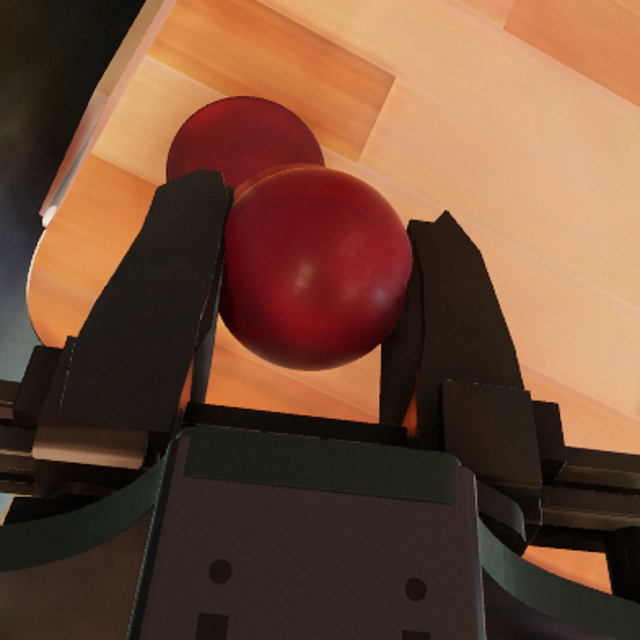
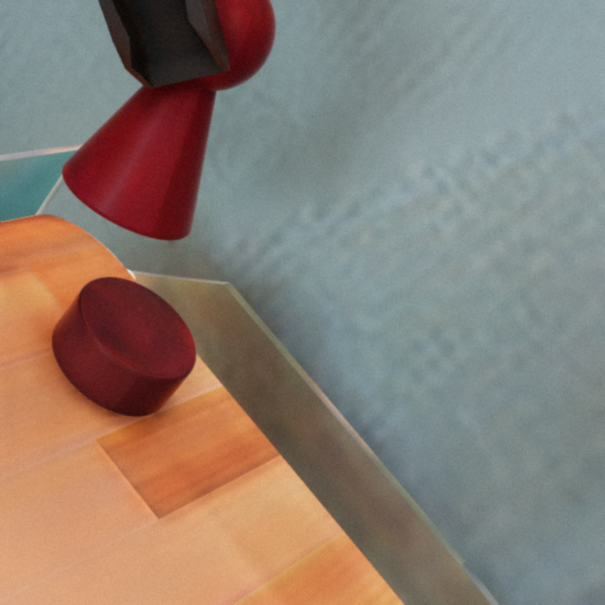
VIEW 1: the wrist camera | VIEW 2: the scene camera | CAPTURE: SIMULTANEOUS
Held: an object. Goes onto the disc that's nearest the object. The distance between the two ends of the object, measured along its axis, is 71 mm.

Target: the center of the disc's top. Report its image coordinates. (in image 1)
(249, 172)
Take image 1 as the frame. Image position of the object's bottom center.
(300, 256)
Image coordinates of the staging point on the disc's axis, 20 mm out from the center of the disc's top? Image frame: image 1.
(263, 155)
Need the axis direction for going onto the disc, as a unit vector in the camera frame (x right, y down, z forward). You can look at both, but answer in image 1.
[-0.32, 0.20, 0.93]
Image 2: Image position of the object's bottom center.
(125, 202)
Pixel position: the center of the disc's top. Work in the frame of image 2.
(139, 326)
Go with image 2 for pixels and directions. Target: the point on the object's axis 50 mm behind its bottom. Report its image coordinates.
(208, 43)
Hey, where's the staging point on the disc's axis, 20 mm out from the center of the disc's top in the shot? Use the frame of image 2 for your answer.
(176, 281)
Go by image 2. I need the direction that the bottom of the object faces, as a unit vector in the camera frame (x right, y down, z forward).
[-0.48, 0.81, 0.35]
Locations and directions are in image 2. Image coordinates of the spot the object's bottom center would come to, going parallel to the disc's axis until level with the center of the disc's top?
(64, 285)
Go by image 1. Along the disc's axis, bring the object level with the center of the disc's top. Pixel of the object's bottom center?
(270, 272)
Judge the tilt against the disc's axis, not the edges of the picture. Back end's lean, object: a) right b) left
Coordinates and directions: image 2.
b
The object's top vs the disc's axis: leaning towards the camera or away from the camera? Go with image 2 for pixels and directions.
away
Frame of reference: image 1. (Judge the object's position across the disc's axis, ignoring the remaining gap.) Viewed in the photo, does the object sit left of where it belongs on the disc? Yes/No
No
